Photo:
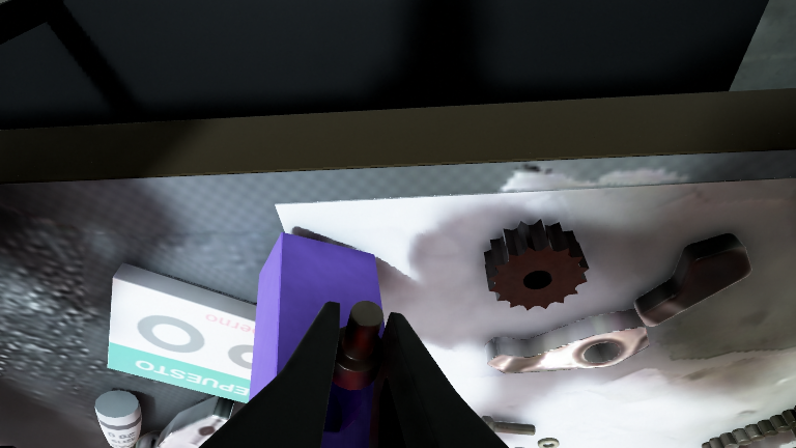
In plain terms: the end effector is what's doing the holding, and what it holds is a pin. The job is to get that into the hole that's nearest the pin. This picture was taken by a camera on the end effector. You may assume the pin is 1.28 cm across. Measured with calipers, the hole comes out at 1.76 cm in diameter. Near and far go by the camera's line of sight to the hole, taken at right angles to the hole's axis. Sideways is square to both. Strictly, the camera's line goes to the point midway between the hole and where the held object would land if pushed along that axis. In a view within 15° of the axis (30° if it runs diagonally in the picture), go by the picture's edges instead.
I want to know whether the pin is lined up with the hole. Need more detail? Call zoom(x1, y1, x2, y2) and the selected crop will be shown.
zoom(240, 238, 450, 448)
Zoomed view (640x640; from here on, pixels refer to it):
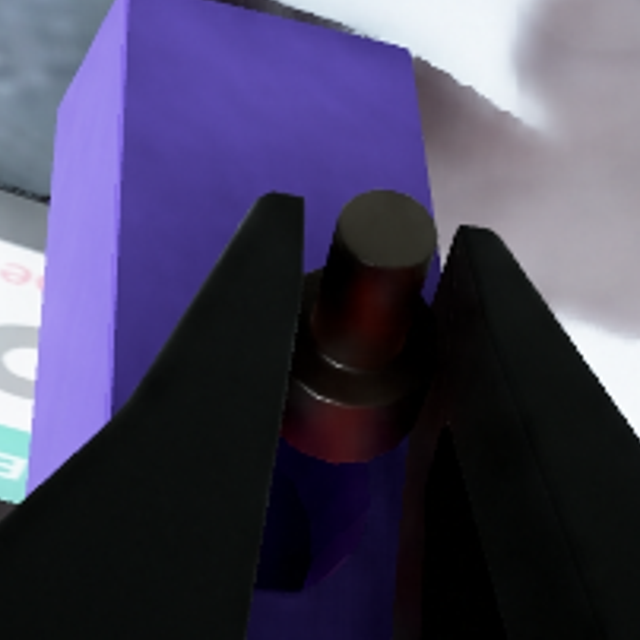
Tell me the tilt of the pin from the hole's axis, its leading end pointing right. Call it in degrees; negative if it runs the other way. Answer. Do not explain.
15
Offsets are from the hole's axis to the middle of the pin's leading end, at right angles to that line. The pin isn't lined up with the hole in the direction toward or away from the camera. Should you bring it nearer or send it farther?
Nearer
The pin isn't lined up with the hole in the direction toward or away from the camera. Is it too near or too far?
Too far
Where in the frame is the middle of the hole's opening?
(272, 479)
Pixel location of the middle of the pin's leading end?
(340, 389)
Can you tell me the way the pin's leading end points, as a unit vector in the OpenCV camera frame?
[-0.23, 0.77, 0.60]
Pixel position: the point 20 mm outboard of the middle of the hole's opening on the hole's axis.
(379, 366)
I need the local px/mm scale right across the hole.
12.3
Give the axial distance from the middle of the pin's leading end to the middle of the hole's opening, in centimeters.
1.27 cm
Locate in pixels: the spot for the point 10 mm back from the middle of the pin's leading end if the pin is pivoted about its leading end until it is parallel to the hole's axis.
(398, 327)
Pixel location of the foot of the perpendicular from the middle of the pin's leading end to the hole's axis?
(337, 410)
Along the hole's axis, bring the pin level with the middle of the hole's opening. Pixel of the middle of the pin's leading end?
(275, 458)
